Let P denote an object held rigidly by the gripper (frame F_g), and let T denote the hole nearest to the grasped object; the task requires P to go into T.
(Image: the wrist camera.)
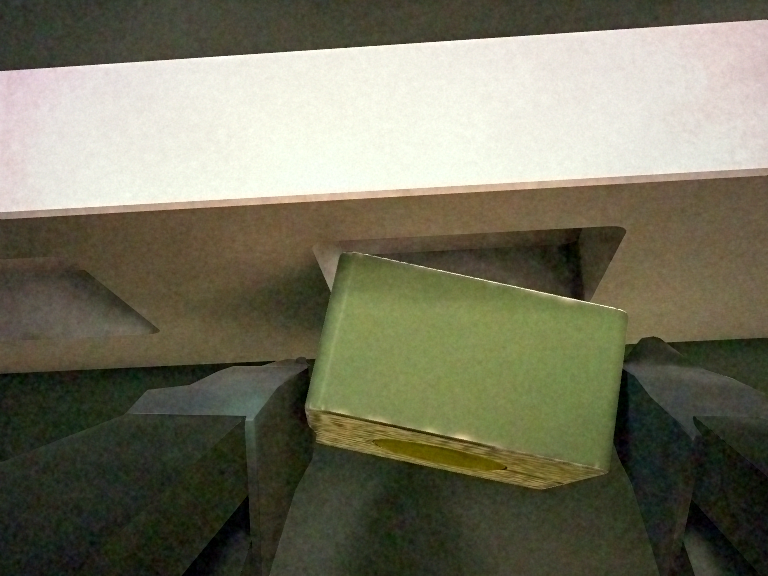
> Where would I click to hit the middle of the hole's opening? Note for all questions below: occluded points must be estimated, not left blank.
(465, 282)
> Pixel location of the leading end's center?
(466, 315)
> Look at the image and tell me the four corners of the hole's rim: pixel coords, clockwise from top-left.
(309, 242), (631, 224), (583, 312), (344, 324)
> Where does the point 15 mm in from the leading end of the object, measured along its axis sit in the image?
(447, 415)
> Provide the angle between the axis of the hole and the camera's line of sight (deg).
72
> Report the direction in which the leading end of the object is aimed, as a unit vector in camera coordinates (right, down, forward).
[0.20, -0.94, 0.28]
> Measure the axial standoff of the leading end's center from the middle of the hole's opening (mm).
5.0
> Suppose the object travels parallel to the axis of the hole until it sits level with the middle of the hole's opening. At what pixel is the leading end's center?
(464, 282)
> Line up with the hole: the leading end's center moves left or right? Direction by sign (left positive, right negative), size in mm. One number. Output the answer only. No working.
-0.2
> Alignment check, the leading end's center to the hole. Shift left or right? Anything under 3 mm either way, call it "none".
none
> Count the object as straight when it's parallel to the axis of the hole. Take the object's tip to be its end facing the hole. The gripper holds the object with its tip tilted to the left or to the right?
The tip is tilted to the right.
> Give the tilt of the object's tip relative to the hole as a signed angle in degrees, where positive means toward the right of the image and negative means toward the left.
+14°
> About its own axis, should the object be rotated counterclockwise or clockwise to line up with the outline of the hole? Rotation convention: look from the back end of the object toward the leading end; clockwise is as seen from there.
Counterclockwise
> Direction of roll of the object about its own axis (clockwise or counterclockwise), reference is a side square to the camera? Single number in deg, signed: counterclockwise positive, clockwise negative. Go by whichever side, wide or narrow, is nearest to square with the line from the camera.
-6
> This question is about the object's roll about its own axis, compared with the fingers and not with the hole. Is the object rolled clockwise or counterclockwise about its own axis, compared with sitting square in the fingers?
Clockwise
